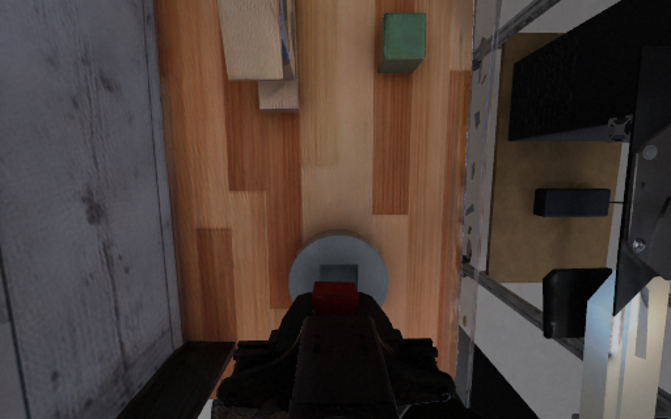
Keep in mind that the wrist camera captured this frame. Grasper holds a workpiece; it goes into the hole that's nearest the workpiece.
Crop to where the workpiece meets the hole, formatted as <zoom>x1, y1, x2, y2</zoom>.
<zoom>250, 220, 390, 360</zoom>
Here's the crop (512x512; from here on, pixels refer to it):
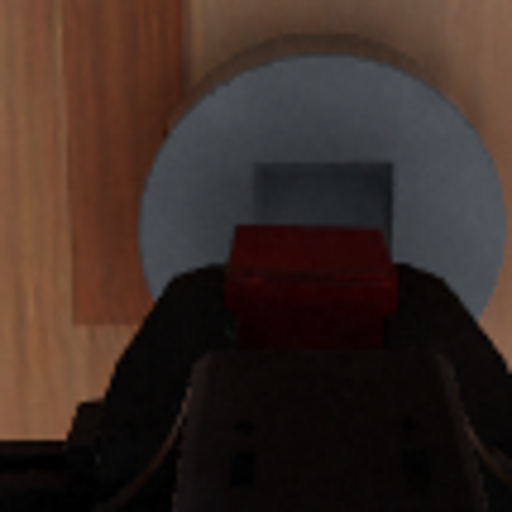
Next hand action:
Tilt the workpiece's back end 8° further from the camera, pivoting on its leading end. Shift the workpiece 4 mm to the right and 2 mm nearer to the camera. Then push it straight in.
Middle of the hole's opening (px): [322, 234]
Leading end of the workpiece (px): [306, 302]
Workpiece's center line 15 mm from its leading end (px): [307, 330]
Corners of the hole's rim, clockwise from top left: [251, 162], [393, 161], [391, 303], [252, 305]
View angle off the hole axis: 23°
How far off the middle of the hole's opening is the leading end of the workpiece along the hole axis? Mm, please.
Can't tell exactly at this size: about 23 to 47 mm. A closer look would settle it.
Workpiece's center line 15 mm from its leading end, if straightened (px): [307, 341]
